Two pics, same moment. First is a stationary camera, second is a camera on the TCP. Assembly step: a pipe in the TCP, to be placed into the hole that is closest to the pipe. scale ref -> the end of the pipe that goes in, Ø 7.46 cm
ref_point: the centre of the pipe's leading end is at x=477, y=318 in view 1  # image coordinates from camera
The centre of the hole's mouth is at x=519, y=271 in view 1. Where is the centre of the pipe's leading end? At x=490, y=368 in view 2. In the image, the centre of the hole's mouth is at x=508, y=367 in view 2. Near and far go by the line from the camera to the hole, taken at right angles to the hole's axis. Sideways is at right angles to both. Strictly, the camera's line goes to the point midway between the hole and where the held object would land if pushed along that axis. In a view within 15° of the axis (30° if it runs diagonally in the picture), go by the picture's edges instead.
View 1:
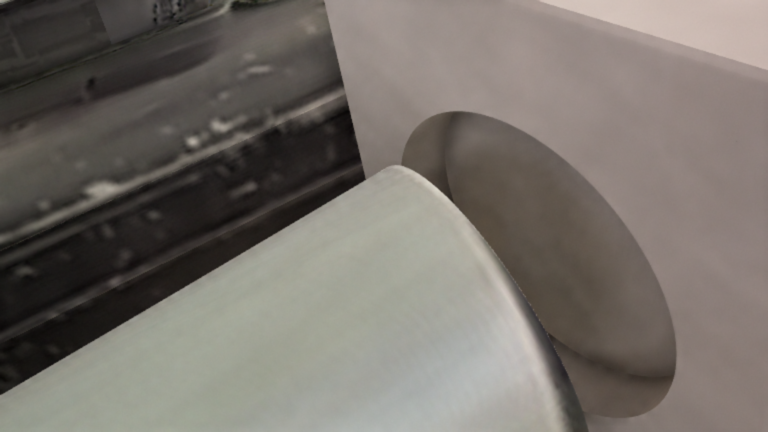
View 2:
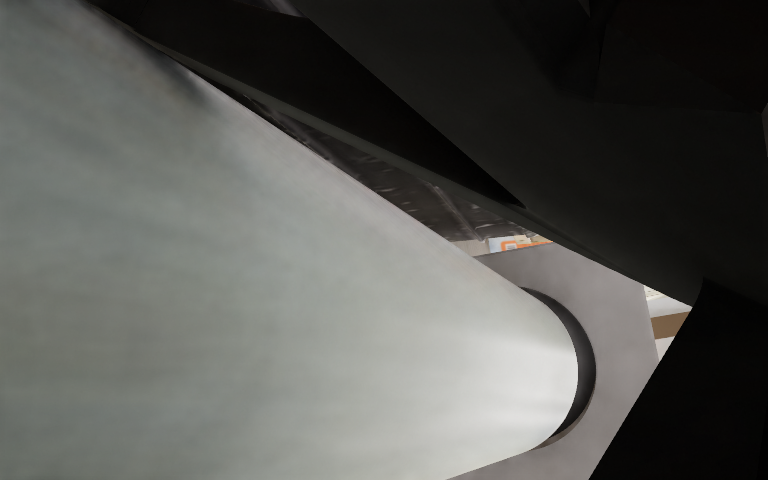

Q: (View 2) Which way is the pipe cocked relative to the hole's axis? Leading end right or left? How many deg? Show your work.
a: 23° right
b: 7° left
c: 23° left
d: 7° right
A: Leading end at x=490, y=368
50 mm back along its center line: x=453, y=363
If it were straight, that would be at x=469, y=387
The difference has a component of 16.6 px left
At about 2.69 px/mm, that's 16.6 / 2.69 = 6.2 mm
Its tail end leans asin(6.2 / 50) = 7° that way, so its leading end points right
Answer: d

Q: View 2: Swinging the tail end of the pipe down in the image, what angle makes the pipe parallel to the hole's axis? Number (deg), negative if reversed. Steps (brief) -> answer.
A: Leading end at x=490, y=368
50 mm back along its center line: x=453, y=363
If it were straight, that would be at x=469, y=387
The difference has a component of 22.7 px up in the image
At about 2.75 px/mm, that's 22.7 / 2.75 = 8.3 mm
Its tail end leans asin(8.3 / 50) = 10° that way, so its leading end points down in the image
Answer: 10

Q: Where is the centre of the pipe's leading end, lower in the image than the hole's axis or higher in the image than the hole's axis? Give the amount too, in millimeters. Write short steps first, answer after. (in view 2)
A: Leading end at x=490, y=368, hole at x=508, y=367
Gap along the axis ≈ 11.5 mm
Pushed straight in, it lands at x=494, y=365
Its miss has a component of 1.9 px up in the image
Scale that way ≈ 2.22 px/mm
Offset = 1.9 / 2.22 = 0.9 mm
Answer: higher, 0.9 mm
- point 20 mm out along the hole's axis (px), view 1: x=451, y=326
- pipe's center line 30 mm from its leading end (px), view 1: x=357, y=396
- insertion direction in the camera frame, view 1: [0.75, -0.52, 0.41]
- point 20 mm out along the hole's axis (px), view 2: x=502, y=374
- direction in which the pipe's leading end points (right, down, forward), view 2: [0.42, 0.22, 0.88]
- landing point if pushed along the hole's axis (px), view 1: x=514, y=287

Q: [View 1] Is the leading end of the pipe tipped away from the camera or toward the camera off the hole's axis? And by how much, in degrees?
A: toward, 10°

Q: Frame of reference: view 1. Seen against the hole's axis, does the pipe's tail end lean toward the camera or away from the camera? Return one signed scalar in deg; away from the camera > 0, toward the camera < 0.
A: 10
